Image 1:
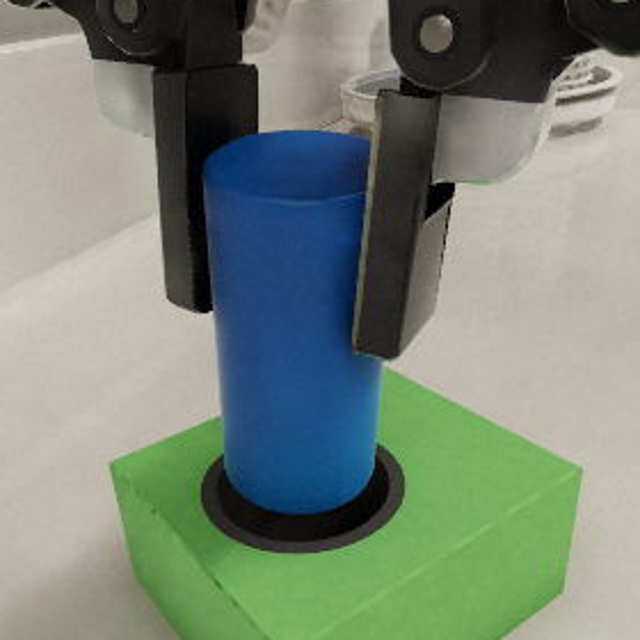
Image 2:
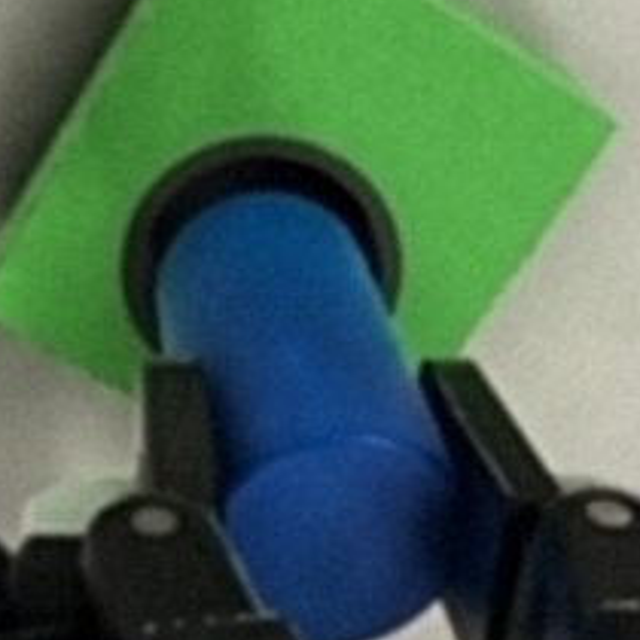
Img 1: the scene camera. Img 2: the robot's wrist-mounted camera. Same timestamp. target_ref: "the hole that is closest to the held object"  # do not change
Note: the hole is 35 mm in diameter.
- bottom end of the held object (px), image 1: (299, 460)
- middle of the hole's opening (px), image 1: (302, 482)
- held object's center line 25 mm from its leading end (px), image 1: (300, 358)
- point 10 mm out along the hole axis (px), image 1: (299, 441)
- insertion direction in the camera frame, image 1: [0.07, 0.87, 0.49]
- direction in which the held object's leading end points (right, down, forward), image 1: [0.01, 0.80, 0.60]
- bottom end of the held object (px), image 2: (260, 286)
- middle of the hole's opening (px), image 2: (261, 272)
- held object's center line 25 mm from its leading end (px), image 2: (287, 377)
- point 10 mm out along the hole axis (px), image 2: (263, 298)
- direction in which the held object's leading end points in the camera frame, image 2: [0.01, -0.43, 0.90]
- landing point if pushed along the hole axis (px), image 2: (259, 272)
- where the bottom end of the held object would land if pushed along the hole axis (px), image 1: (300, 481)
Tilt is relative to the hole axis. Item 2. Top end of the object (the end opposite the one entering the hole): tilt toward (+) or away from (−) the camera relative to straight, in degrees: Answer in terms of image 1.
8°
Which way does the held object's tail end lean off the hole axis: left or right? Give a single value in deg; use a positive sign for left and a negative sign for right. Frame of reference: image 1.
-3
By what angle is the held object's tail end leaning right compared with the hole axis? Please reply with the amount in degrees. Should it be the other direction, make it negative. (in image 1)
3
